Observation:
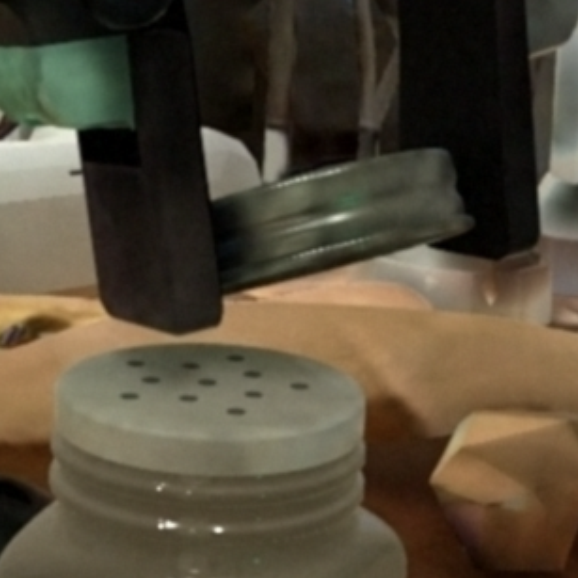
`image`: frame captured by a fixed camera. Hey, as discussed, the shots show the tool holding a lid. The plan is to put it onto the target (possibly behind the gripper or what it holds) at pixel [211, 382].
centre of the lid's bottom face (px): (316,269)
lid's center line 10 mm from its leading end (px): (298,198)
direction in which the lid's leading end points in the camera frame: [0.25, 0.97, -0.03]
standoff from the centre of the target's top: 10 mm
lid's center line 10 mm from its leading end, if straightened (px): (320,197)
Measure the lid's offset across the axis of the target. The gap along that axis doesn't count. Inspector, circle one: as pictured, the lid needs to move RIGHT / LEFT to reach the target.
Left
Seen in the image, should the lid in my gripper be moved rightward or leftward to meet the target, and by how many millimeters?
Leftward, 13 mm
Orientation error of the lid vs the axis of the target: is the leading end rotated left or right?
right
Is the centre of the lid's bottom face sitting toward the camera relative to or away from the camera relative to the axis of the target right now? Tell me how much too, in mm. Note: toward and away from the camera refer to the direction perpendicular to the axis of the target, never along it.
away, 22 mm
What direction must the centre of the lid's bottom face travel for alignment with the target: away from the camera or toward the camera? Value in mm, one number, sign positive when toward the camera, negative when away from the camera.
22
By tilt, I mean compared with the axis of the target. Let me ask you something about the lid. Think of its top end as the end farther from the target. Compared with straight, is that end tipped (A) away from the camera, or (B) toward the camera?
A
